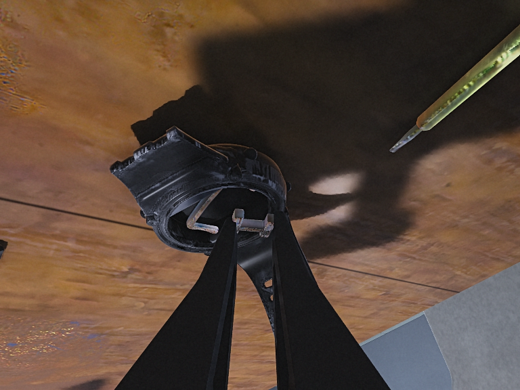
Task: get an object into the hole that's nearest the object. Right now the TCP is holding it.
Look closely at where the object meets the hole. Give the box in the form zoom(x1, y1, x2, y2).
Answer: zoom(110, 70, 420, 380)
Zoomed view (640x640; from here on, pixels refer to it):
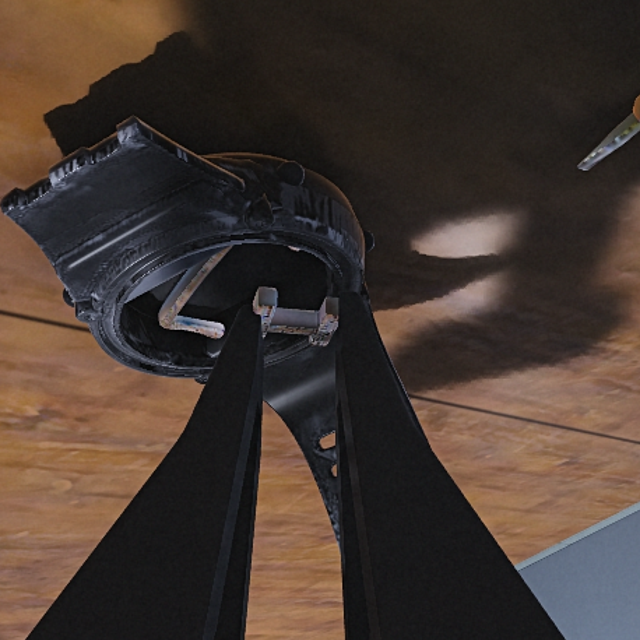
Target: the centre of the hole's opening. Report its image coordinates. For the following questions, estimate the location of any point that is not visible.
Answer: [230, 309]
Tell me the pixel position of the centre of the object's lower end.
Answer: [294, 308]
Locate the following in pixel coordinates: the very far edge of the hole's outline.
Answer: [245, 360]
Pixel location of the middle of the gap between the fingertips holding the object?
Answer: [300, 319]
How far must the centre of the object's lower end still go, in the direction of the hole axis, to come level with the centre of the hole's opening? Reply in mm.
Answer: 3.1 mm
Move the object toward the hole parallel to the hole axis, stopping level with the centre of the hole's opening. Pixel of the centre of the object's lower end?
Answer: [290, 292]
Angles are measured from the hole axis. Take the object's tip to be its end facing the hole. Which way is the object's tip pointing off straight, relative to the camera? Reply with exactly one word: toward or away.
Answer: toward
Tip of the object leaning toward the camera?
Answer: Yes
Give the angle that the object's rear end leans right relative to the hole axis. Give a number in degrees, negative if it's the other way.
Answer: -13
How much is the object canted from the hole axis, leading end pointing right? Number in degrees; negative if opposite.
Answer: 13
